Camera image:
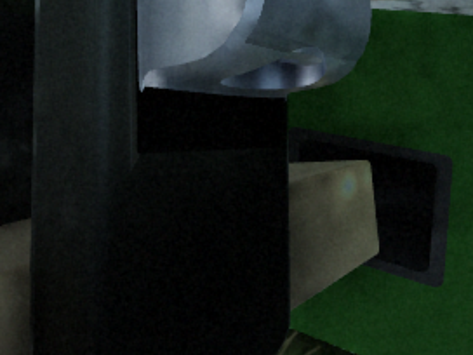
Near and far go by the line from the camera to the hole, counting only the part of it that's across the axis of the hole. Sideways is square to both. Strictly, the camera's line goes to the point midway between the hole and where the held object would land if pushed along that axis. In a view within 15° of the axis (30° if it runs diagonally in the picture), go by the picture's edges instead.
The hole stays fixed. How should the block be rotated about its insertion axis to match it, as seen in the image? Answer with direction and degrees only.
clockwise 12 degrees

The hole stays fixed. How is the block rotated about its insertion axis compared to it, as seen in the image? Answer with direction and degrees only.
counterclockwise 12 degrees

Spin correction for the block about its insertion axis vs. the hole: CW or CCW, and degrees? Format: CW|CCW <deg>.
CW 12

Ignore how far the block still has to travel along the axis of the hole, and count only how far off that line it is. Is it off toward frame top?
Yes

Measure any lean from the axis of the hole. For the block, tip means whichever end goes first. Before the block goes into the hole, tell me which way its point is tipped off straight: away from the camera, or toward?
Away

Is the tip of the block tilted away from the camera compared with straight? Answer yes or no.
yes

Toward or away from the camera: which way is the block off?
Away from the camera

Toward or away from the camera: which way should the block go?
Toward the camera
